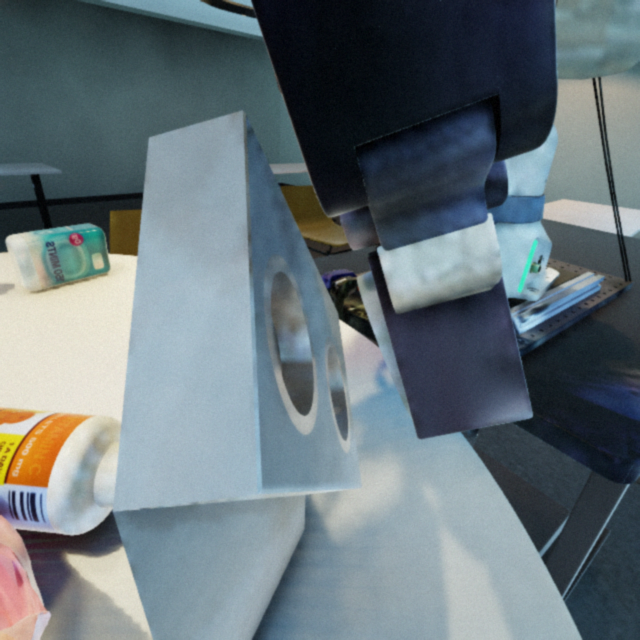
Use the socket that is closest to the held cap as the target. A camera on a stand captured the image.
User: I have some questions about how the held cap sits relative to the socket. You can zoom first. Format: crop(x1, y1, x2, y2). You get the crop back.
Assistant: crop(140, 270, 480, 610)
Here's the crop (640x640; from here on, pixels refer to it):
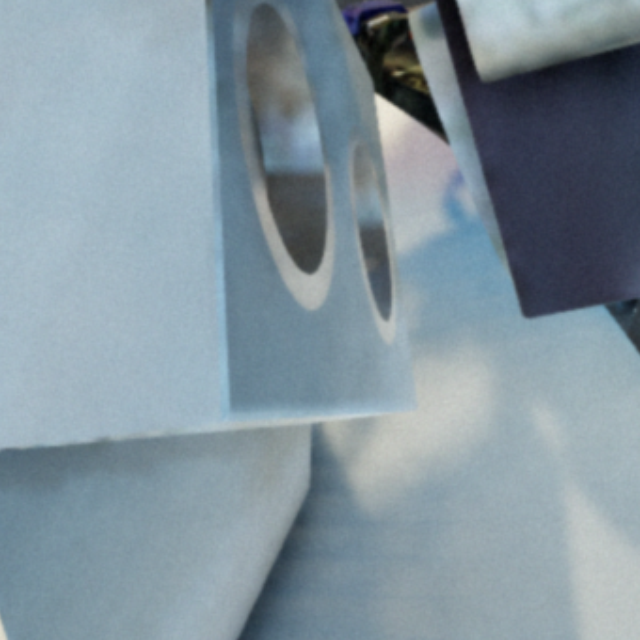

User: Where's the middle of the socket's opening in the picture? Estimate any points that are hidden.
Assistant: (292, 136)

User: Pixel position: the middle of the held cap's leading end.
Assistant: (462, 146)

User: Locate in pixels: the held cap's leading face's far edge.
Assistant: (468, 140)

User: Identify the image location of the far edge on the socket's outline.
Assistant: (319, 134)

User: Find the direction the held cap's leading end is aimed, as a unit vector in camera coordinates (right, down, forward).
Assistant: [-0.91, 0.37, 0.19]

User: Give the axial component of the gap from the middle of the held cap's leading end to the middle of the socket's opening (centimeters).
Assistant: 2.48 cm

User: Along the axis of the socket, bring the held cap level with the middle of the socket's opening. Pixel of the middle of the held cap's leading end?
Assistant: (283, 177)

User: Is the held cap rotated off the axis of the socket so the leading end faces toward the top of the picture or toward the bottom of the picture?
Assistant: down

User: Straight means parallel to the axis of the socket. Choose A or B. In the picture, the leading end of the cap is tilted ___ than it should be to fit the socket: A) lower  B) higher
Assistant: A

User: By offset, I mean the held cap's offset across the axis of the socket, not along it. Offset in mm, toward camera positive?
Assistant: 9.4 mm

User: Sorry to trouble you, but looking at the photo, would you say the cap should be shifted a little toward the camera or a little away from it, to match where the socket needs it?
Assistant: away

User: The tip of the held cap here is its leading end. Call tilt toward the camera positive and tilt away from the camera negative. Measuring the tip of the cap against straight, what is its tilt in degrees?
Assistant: -3°

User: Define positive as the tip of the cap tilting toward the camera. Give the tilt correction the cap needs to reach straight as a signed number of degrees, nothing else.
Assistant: 3
